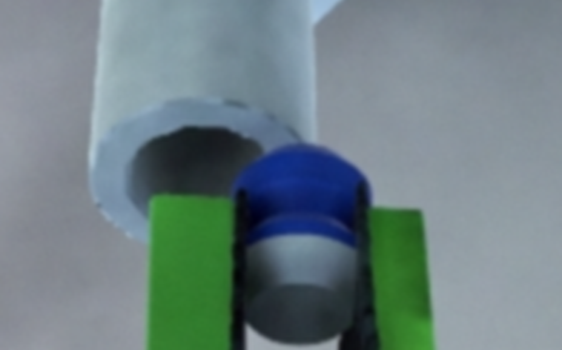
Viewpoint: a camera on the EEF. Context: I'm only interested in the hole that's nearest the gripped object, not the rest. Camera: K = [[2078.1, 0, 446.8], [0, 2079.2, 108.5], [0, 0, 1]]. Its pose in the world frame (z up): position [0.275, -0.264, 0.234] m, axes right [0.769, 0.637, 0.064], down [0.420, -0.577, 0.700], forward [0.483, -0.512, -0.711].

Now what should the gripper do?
Swing the gripped object's back end 4 deg nearer to the camera, pivoting on its leading end. Move the gripped object 9 mm to the left and 5 mm further from the camera. Then slide it straight in.
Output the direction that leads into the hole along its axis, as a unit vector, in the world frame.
[0.00, 0.00, -1.00]
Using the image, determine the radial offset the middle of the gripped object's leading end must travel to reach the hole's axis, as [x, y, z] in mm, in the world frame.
[-4.4, -9.9, 0.0]
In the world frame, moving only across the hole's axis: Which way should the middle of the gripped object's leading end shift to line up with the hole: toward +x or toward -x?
-x
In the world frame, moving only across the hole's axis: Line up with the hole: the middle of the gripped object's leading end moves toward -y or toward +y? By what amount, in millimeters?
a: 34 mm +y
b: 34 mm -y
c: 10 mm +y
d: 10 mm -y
d
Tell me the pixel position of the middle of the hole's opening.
(203,181)
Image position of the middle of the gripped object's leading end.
(302,176)
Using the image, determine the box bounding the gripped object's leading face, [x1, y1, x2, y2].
[240, 135, 364, 214]
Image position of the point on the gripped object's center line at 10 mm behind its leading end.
(300,261)
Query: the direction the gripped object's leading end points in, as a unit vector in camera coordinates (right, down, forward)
[-0.03, -0.75, 0.66]
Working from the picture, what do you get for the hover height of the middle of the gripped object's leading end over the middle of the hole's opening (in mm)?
4
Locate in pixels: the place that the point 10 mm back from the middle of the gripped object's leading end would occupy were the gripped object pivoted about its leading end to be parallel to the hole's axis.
(304,256)
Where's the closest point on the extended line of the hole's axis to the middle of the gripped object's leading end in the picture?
(202,215)
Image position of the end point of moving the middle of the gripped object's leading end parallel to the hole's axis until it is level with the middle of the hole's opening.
(301,142)
